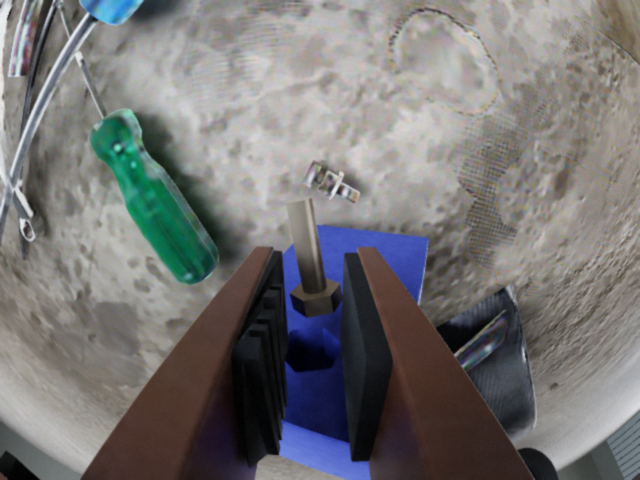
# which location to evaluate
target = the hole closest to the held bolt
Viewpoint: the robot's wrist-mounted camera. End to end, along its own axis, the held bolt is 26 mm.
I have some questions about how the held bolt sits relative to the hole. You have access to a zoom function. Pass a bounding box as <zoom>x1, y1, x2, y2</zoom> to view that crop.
<zoom>180, 140, 430, 390</zoom>
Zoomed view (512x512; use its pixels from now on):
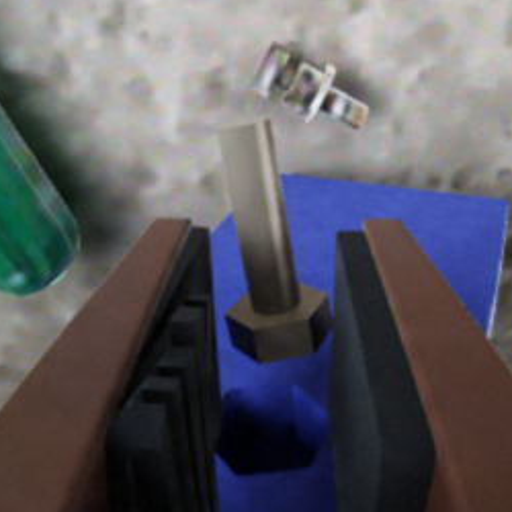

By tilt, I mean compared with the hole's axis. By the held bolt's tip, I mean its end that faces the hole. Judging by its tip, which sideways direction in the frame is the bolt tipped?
Right

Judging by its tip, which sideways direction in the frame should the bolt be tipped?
Left

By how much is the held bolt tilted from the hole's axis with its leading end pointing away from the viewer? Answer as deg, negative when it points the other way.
-13

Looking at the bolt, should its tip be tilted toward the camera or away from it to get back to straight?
away

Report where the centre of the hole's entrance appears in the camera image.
x=266, y=426

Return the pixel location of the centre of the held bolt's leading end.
x=282, y=337

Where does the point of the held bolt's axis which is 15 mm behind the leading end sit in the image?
x=260, y=219

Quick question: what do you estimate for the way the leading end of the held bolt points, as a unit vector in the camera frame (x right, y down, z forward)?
[0.16, 0.95, 0.27]

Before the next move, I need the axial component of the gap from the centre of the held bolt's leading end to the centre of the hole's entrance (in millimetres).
15.7

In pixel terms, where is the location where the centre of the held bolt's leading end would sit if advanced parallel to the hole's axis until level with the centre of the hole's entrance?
x=292, y=420

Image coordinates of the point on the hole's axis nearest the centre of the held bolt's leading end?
x=252, y=343
